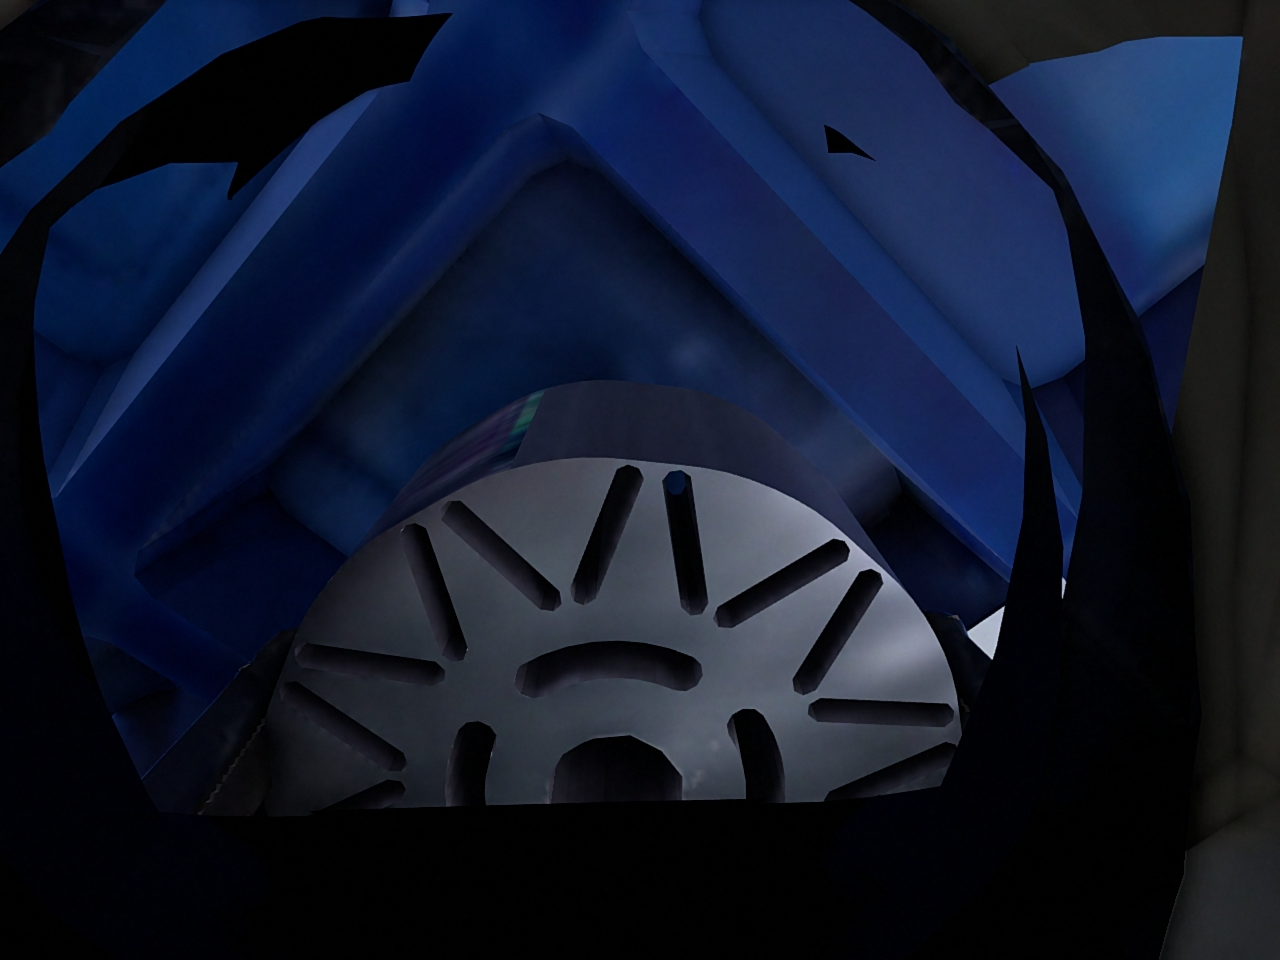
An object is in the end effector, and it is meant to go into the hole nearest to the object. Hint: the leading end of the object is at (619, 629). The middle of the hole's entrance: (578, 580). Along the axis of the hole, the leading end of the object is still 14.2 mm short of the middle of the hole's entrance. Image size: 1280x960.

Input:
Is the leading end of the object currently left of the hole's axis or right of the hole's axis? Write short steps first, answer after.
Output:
Leading end at (619, 629), hole at (578, 580)
Gap along the axis ≈ 14.2 mm
Pushed straight in, it lands at (620, 576)
Its miss has a component of 41.8 px right
Scale that way ≈ 6.23 px/mm
Offset = 41.8 / 6.23 = 6.7 mm
Answer: right
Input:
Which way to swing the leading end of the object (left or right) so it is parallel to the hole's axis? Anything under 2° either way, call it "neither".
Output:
neither
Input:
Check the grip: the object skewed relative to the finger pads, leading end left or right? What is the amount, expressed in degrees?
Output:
right, 1°
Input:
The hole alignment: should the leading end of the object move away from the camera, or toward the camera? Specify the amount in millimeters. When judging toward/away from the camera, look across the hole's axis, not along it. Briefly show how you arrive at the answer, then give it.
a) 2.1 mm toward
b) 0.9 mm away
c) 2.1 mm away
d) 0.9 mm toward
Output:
Leading end at (619, 629), hole at (578, 580)
Gap along the axis ≈ 14.2 mm
Pushed straight in, it lands at (620, 576)
Its miss has a component of 4.8 px toward the camera
Scale that way ≈ 5.22 px/mm
Offset = 4.8 / 5.22 = 0.9 mm
Answer: b
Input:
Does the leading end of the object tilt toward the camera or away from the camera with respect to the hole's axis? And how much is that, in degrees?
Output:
away, 11°
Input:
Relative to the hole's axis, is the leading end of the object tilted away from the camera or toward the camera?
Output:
away
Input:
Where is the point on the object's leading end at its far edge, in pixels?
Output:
(608, 845)
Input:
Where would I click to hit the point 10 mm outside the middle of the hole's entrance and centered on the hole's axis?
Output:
(575, 616)
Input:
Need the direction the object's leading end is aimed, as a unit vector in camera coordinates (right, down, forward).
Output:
[-0.01, -0.28, 0.96]
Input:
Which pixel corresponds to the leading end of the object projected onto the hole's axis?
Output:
(574, 633)
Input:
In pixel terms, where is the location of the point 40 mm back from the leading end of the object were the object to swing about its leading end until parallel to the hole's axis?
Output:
(618, 848)
